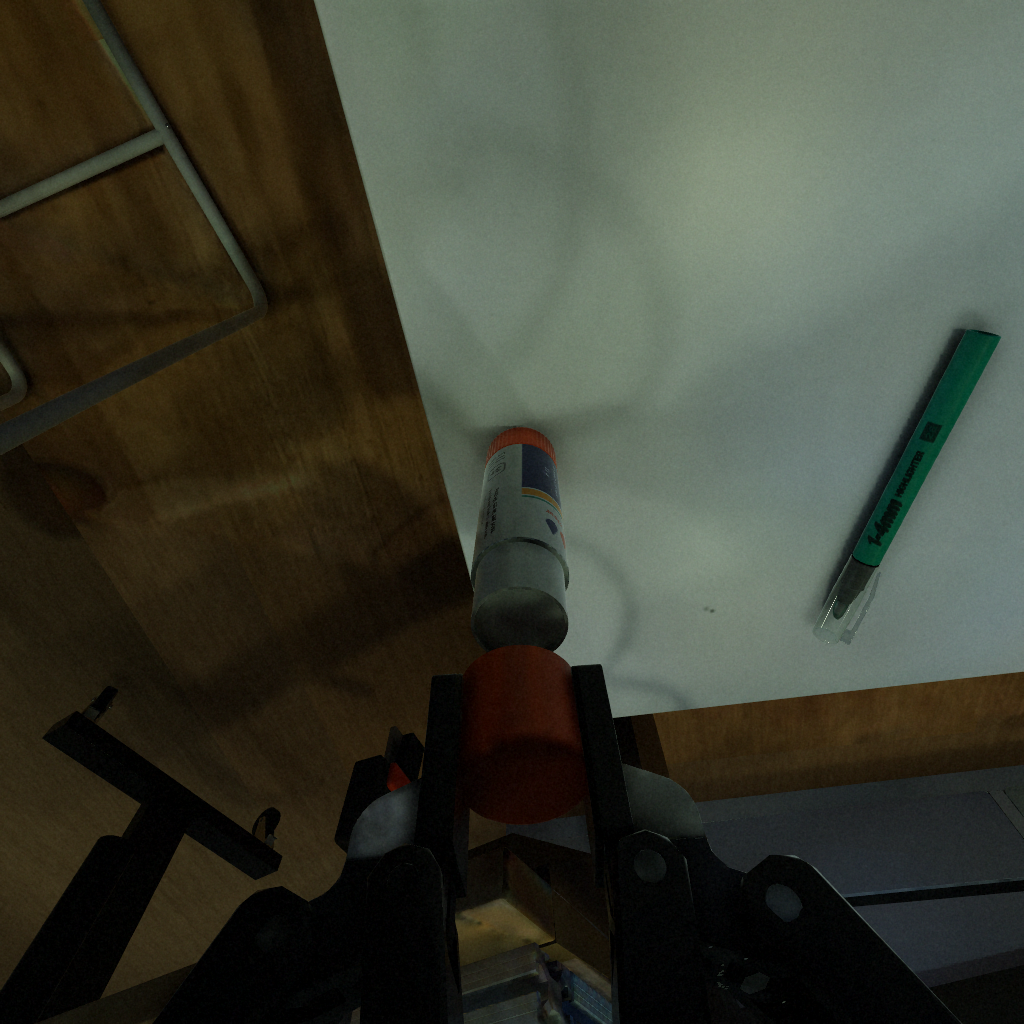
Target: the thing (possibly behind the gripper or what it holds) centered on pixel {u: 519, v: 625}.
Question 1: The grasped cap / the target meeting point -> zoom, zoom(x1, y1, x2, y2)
zoom(330, 550, 620, 840)
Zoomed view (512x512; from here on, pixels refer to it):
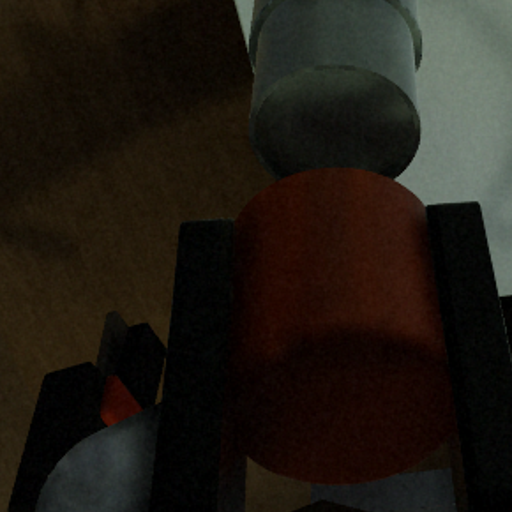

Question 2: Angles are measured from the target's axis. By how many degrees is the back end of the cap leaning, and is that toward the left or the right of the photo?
3°, toward the right.

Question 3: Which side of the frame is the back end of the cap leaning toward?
Right

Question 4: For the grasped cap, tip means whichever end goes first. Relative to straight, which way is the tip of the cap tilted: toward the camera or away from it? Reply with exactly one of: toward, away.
away

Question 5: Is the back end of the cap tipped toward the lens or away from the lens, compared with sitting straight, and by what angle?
Toward the lens, 2°

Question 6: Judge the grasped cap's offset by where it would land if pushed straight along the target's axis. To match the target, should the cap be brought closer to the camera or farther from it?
Closer

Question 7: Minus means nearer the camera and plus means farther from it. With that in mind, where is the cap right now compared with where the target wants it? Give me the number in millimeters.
+8.8 mm
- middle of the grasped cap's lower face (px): (333, 245)
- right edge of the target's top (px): (421, 134)
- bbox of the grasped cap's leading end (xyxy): [229, 165, 436, 318]
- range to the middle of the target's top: 14.5 cm
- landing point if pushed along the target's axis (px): (333, 181)
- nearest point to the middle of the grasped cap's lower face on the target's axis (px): (333, 196)
